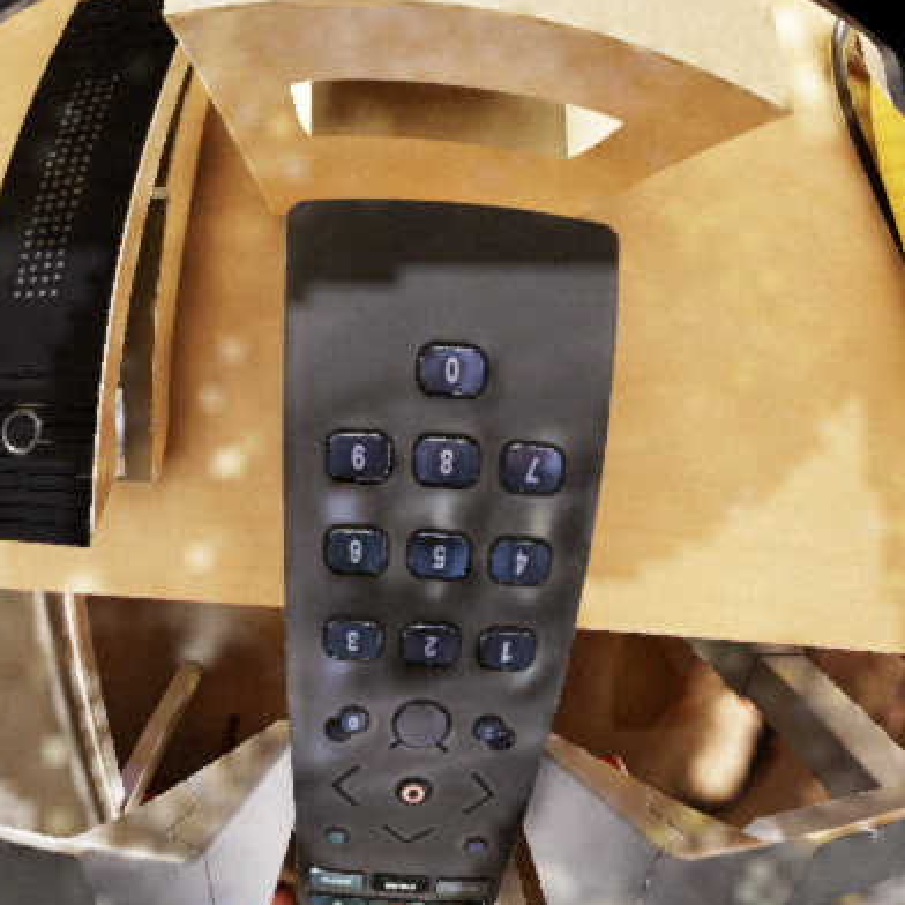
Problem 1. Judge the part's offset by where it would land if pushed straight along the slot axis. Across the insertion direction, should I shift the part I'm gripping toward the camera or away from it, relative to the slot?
I should shift it away from the camera.
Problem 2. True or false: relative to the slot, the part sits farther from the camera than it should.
False
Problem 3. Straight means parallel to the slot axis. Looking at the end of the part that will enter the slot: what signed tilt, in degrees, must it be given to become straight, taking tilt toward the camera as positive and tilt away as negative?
2°
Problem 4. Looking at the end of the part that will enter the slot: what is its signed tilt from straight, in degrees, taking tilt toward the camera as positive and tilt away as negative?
-2°
